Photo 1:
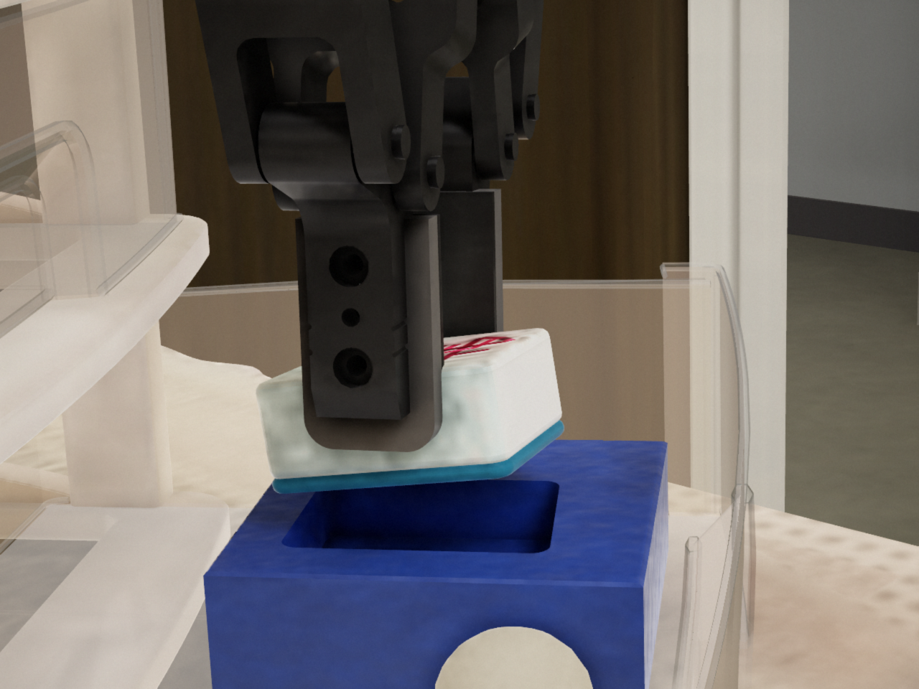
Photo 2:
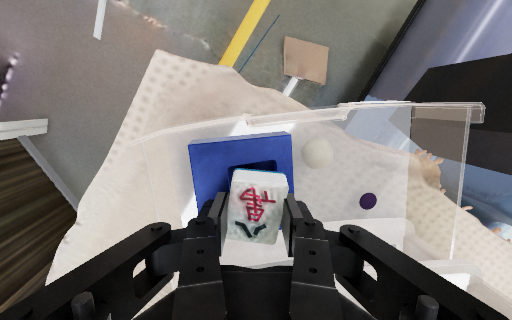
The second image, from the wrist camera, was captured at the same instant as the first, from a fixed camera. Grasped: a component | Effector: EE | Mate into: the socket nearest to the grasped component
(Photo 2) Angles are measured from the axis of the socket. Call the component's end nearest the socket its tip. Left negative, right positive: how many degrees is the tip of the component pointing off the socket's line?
8°
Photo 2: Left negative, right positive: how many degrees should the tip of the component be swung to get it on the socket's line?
-8°
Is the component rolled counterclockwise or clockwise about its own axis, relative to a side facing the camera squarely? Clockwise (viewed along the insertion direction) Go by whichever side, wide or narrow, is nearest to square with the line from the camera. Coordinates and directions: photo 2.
Clockwise
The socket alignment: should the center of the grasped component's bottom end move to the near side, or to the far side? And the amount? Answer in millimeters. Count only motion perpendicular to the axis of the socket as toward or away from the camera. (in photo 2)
Near side, 0.2 mm
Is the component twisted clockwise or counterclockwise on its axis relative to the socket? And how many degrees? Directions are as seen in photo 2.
Clockwise, 13°
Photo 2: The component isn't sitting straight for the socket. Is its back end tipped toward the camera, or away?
Away
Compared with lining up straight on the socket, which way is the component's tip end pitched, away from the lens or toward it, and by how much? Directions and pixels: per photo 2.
Toward the lens, 7°
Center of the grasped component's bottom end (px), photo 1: x=425, y=463
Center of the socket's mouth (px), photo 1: x=429, y=512
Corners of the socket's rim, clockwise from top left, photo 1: x=324, y=476, x=568, y=481, x=546, y=553, x=277, y=547
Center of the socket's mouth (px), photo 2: x=254, y=192
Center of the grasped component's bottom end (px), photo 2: x=255, y=197
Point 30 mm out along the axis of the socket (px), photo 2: x=259, y=210
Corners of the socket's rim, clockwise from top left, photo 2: x=226, y=164, x=276, y=159, x=280, y=218, x=233, y=224
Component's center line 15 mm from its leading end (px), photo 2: x=255, y=210
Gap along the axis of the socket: 9.0 mm
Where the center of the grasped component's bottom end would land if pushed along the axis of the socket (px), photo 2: x=253, y=193
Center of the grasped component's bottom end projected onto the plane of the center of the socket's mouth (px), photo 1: x=428, y=511
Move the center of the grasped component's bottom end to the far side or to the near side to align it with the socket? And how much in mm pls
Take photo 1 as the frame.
Near side, 0.5 mm
